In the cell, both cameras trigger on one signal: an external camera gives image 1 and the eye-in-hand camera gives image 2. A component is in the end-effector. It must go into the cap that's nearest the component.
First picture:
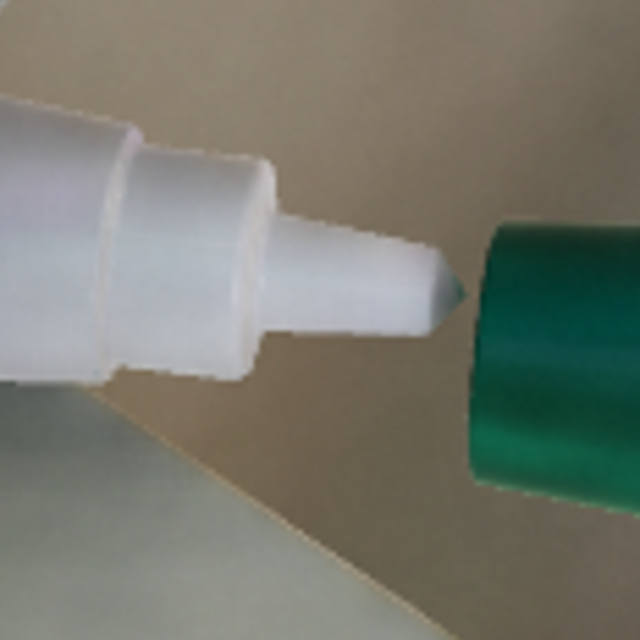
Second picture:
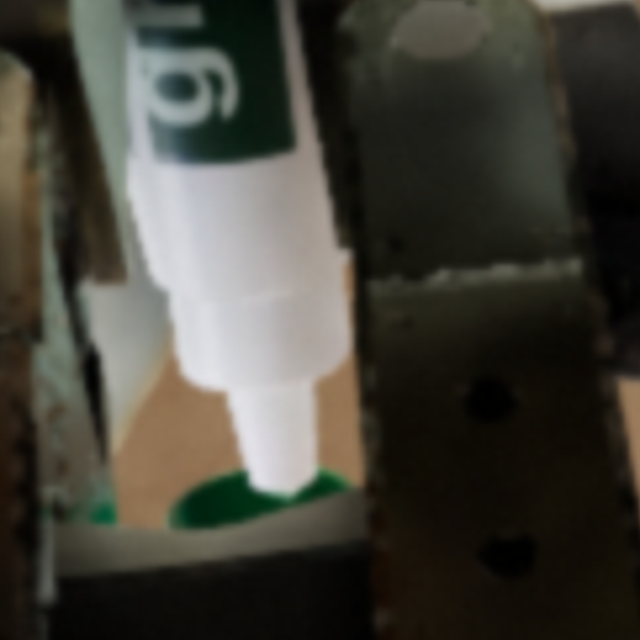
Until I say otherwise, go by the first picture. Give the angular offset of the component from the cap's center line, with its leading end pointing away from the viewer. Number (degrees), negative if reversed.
+1.2
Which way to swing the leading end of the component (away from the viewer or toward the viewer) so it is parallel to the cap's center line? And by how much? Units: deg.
1.2° toward
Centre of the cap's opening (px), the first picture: [484, 350]
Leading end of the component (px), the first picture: [467, 295]
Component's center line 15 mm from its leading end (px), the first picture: [209, 264]
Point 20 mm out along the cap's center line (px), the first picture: [140, 314]
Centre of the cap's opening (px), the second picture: [262, 504]
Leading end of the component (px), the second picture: [286, 500]
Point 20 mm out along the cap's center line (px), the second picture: [230, 267]
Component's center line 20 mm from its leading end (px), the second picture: [253, 262]
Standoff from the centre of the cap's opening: 1 mm
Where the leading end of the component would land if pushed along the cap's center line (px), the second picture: [287, 514]
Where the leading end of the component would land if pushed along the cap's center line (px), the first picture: [489, 297]
